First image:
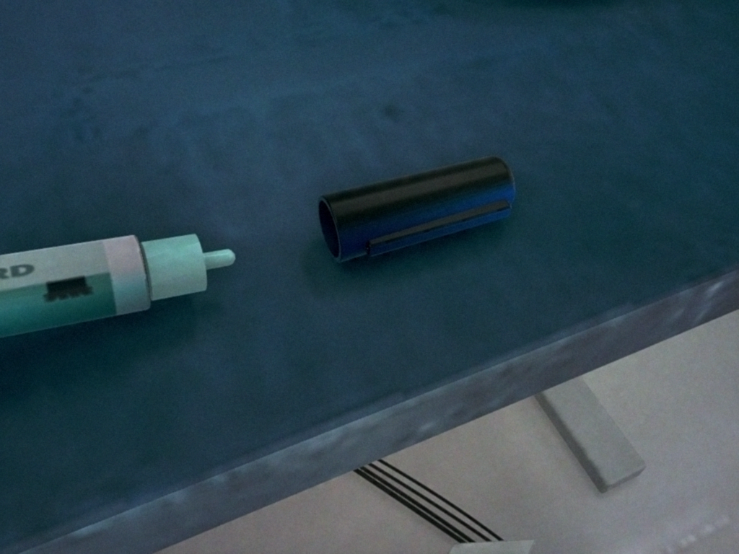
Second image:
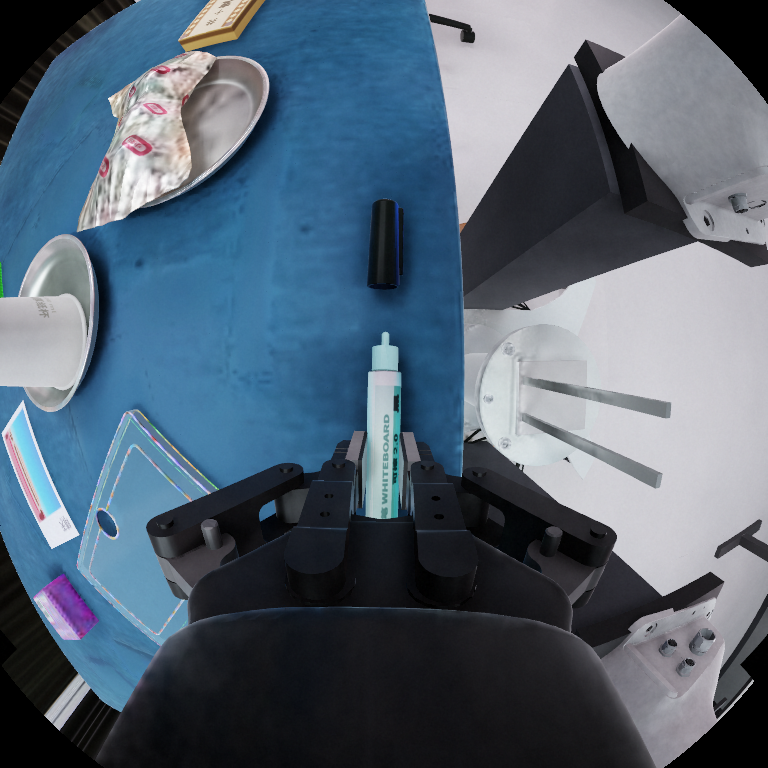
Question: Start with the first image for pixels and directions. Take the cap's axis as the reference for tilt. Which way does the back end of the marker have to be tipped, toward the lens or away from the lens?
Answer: Away from the lens
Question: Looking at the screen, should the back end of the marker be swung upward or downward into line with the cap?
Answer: downward
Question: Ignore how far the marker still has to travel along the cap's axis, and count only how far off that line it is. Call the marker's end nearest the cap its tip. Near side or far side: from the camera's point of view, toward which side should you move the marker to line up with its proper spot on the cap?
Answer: Far side
